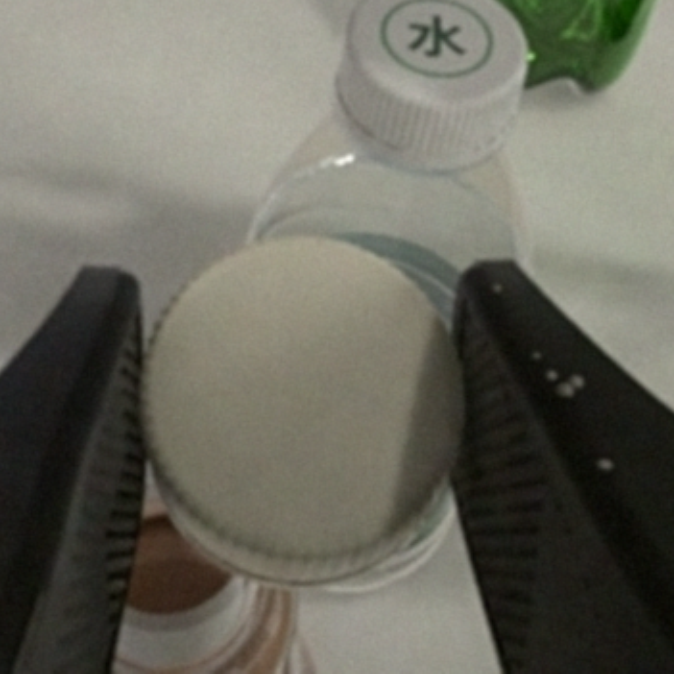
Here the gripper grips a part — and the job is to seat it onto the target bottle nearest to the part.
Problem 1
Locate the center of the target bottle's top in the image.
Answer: x=165, y=529
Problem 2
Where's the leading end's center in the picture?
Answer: x=297, y=427
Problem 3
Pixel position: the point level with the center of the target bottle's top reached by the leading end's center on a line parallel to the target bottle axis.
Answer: x=278, y=558
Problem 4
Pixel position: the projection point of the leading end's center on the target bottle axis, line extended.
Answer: x=161, y=393
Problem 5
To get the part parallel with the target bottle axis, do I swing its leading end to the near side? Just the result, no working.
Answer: yes
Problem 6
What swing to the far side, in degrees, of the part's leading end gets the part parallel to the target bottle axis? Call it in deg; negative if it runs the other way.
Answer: -12
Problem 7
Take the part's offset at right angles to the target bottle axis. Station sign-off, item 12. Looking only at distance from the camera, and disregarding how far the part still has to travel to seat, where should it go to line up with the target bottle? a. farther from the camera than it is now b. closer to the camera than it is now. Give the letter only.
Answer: a
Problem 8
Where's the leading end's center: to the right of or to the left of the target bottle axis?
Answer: right
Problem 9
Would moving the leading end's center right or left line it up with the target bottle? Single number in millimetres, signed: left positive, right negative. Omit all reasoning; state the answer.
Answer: 14.6
